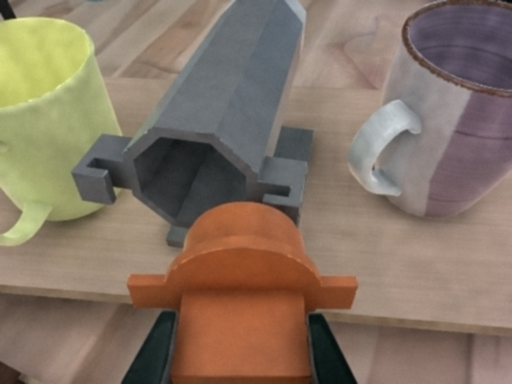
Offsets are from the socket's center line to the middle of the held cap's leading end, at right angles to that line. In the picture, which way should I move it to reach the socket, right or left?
left
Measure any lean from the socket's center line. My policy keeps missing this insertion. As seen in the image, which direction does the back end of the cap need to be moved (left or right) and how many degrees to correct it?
Left, 10.6 degrees
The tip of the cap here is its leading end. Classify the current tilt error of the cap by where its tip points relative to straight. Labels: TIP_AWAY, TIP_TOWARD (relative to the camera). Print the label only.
TIP_AWAY
